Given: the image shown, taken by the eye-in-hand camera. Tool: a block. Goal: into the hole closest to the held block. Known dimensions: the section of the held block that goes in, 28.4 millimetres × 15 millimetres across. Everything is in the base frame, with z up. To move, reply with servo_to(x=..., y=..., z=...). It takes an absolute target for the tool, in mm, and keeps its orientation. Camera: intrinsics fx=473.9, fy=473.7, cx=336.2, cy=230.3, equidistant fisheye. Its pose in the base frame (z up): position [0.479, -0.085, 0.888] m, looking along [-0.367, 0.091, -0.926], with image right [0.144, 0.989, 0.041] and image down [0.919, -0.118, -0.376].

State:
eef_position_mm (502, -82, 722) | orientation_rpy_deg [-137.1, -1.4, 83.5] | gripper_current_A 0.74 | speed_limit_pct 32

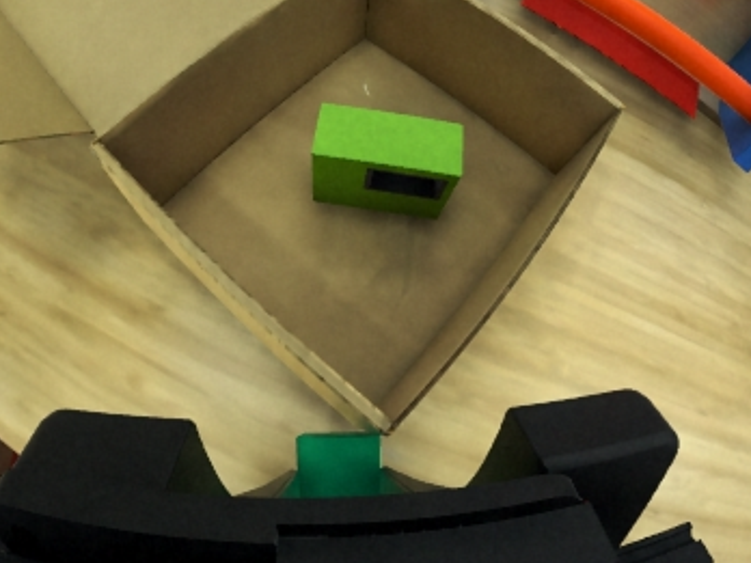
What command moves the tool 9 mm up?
servo_to(x=502, y=-82, z=731)
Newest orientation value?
[-137.1, -1.4, 83.5]
